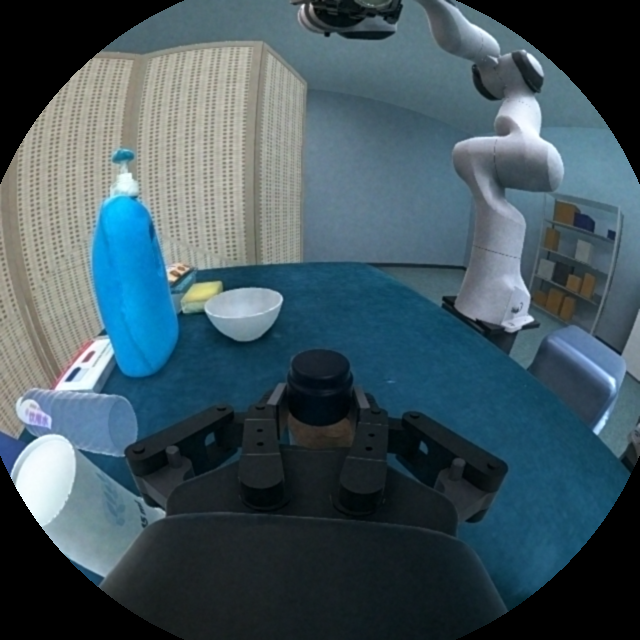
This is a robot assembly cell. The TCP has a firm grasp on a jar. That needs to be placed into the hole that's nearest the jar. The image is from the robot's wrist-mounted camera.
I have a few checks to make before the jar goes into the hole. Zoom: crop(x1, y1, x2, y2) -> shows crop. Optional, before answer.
crop(200, 310, 420, 530)
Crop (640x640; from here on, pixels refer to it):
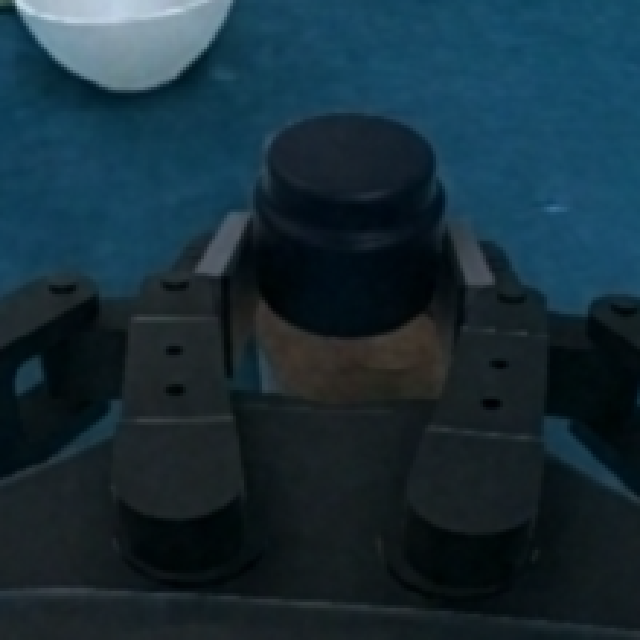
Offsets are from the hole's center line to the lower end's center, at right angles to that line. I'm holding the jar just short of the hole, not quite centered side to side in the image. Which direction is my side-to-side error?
Leftward.
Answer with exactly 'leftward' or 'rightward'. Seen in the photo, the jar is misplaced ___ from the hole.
leftward
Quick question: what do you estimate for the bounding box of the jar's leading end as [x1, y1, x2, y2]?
[257, 230, 434, 343]
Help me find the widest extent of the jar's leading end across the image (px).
177 px
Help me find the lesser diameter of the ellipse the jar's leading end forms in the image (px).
112 px
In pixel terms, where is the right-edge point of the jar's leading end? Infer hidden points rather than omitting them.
(434, 286)
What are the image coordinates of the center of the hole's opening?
(389, 310)
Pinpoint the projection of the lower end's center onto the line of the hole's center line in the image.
(397, 224)
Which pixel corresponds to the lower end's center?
(346, 282)
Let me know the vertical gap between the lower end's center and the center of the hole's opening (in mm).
32.8 mm
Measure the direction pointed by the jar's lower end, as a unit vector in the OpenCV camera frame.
[-0.03, 0.94, 0.33]
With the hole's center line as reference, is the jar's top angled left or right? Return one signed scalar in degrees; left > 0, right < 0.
0
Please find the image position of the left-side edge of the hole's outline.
(315, 305)
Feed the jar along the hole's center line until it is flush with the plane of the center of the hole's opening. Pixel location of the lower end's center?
(343, 366)
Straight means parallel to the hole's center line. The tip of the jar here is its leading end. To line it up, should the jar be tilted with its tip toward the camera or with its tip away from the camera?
Tilt it 7° with its tip away from the camera.
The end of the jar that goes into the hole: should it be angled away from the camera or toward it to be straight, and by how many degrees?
Away from the camera, 7°
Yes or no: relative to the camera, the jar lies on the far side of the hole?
No
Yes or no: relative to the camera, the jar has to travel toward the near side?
No
